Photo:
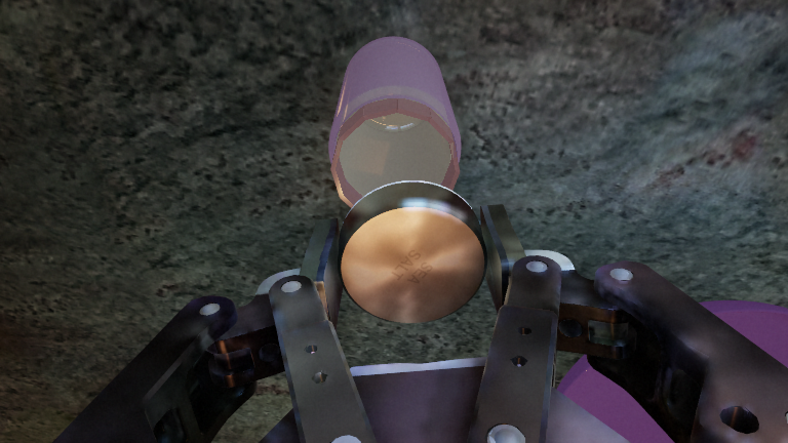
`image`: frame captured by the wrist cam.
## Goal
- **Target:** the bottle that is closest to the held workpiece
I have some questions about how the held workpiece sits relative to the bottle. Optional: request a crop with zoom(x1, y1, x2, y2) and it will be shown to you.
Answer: zoom(150, 70, 520, 440)
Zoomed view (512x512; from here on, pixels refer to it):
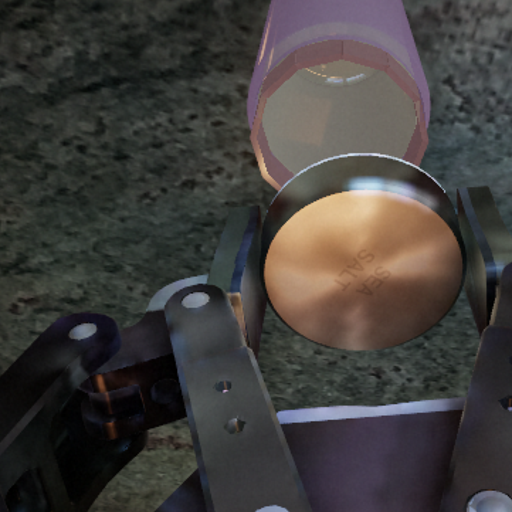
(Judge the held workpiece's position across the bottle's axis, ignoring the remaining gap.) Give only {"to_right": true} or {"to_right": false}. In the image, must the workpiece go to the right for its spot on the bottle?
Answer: {"to_right": false}
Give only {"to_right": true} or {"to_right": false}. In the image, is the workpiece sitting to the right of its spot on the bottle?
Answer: {"to_right": true}
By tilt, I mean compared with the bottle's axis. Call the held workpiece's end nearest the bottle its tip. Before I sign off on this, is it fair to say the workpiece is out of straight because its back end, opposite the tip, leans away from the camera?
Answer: Yes
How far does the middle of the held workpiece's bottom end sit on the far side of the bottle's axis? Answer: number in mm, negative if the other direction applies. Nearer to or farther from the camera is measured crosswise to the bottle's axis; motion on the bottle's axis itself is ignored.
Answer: 24
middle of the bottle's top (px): (339, 139)
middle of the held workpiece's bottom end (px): (360, 239)
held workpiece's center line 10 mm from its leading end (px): (362, 264)
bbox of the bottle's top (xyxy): [252, 54, 427, 214]
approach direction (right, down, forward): [-0.01, -0.50, 0.87]
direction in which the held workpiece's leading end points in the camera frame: [-0.03, -0.52, 0.85]
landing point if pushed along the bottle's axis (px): (359, 230)
